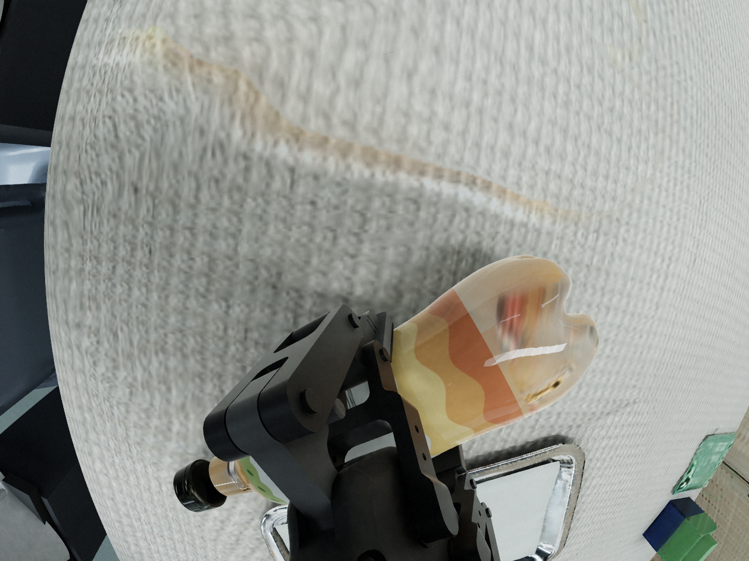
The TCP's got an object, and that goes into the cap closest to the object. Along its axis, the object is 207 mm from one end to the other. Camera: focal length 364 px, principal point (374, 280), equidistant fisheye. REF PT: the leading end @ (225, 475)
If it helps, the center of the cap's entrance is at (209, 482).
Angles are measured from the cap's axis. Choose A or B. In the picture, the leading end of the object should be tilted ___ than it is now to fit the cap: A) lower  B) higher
A
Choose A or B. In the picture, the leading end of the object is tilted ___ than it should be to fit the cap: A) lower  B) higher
B
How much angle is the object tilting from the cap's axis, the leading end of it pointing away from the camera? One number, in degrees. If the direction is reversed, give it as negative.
6
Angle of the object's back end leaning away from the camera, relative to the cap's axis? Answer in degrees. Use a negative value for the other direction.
-6
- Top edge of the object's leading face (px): (216, 455)
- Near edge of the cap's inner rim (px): (195, 488)
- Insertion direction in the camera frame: [-0.85, 0.52, 0.04]
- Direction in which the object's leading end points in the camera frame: [-0.85, 0.51, 0.15]
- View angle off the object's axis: 46 degrees
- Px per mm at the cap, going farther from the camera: 1.0
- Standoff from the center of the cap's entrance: 12.6 mm
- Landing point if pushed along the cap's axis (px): (211, 482)
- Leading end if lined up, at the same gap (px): (223, 476)
